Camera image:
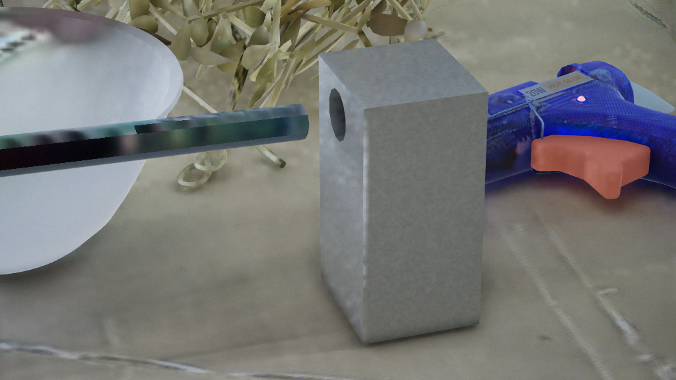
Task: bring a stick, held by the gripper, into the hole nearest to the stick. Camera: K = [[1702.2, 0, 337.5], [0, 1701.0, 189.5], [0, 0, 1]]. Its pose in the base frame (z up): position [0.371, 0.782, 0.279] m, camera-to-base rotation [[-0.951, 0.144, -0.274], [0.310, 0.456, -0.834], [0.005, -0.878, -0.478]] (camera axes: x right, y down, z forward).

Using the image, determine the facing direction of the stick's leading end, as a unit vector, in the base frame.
[-0.97, -0.19, -0.12]
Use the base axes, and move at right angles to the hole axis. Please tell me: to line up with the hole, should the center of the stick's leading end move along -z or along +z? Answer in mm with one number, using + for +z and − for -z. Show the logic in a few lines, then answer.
Move toward the bottom of the picture ≈ -0.5 mm, along [0.00, 0.46, -0.89]
Move to the far side ≈ -4.9 mm, along [0.00, -0.89, -0.46]
z: -0.5 × -0.89 + -4.9 × -0.46 = 2.7 mm
So: 2.7
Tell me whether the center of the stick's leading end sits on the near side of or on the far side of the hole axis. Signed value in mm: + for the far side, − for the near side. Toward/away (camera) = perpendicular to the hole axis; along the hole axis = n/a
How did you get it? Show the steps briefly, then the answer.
Leading end at [300, 121], hole at [337, 114]
Gap along the axis ≈ 9.5 mm
Pushed straight in, it lands at [332, 117]
Its miss has a component of 4.8 px to the far side
Scale that way ≈ 0.99 px/mm
Offset = 4.8 / 0.99 = 4.8 mm
So: 4.8
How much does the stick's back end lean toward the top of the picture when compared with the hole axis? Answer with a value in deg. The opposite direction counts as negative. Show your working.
Leading end at [300, 121]
50 mm back along its center line: [135, 141]
If it were straight, that would be at [124, 146]
The difference has a component of 3.7 px toward the top of the picture
At about 3.72 px/mm, that's 3.7 / 3.72 = 1.0 mm
Its back end leans asin(1.0 / 50) = 1° that way, so its leading end points toward the bottom of the picture
So: 1
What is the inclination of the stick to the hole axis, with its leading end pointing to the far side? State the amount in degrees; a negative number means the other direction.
13
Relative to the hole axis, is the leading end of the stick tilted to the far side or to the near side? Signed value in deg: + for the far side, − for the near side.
13
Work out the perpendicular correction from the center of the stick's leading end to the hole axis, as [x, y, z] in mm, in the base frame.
[0.0, 4.1, 2.7]
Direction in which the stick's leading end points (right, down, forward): [0.87, -0.12, 0.48]
